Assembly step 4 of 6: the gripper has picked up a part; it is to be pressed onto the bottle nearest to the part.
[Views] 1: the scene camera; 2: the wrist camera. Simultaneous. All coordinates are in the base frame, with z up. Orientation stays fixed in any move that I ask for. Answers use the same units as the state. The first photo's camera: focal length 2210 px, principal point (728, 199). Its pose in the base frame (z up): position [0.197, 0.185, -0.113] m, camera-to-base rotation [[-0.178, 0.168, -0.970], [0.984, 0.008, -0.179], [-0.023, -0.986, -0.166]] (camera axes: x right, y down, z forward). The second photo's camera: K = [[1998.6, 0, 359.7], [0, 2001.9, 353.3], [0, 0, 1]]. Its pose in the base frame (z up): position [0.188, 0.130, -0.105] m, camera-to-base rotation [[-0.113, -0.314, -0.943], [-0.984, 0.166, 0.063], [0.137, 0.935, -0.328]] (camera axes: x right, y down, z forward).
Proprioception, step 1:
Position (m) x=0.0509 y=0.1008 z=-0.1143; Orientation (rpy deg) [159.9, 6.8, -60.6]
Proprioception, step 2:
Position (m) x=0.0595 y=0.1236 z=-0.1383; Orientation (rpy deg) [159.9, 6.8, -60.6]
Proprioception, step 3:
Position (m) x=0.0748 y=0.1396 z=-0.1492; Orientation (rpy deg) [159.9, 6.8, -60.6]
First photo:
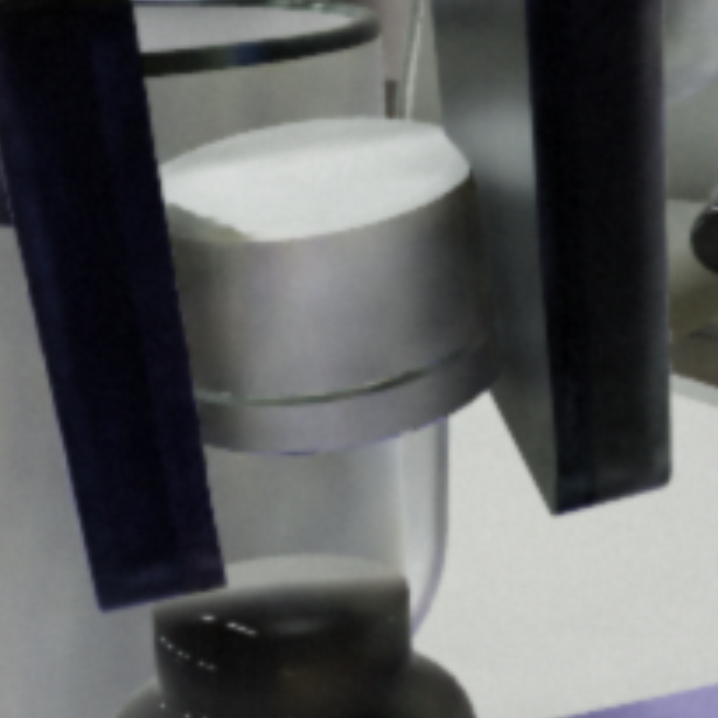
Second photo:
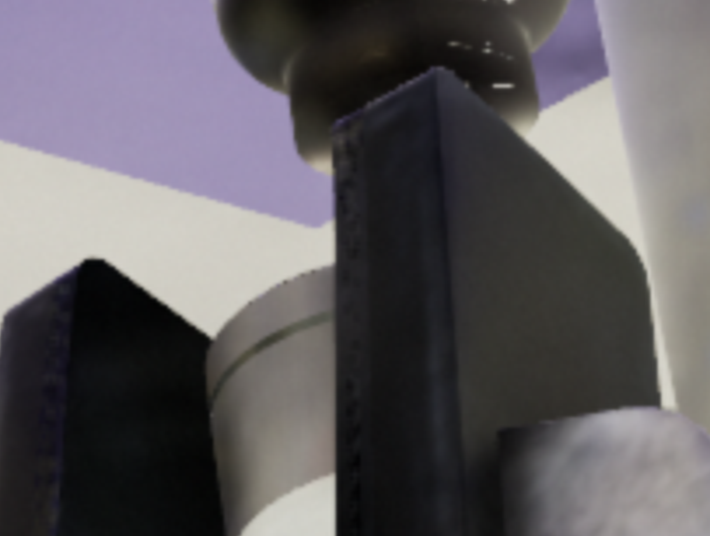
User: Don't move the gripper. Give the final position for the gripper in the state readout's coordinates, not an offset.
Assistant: x=0.0748 y=0.1396 z=-0.1492
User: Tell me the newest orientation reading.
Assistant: [159.9, 6.8, -60.6]
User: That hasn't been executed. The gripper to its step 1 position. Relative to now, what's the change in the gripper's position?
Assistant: x=-0.0239 y=-0.0388 z=0.0349
